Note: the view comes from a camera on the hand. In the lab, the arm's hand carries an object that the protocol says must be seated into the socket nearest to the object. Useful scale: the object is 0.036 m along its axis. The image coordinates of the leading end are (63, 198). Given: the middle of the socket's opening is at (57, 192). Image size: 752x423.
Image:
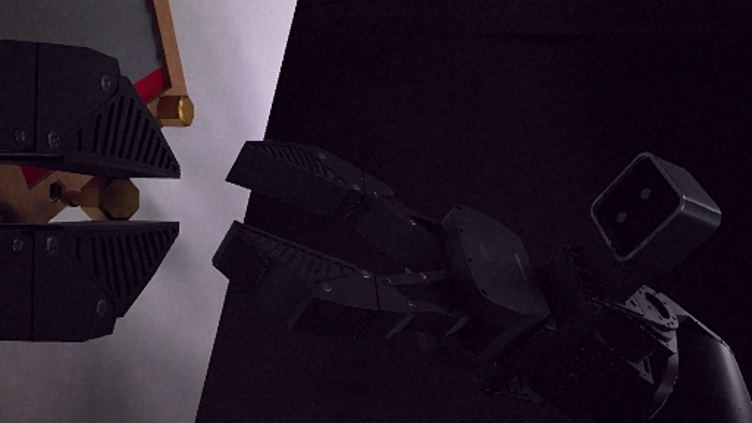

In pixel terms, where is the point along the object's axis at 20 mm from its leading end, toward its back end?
(93, 198)

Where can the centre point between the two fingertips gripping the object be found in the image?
(139, 199)

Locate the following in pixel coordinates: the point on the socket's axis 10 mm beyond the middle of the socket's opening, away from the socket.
(82, 193)

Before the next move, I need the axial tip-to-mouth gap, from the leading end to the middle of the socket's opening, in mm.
4.3

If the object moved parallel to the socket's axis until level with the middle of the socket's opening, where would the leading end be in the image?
(52, 198)

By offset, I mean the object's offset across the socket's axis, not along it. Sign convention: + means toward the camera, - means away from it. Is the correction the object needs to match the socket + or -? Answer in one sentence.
The correction is -.

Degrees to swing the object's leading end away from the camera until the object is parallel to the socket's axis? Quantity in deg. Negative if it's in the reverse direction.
-26

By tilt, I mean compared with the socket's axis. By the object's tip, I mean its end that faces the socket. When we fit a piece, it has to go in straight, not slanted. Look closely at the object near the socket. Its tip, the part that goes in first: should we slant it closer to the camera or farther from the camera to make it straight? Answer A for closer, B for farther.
A
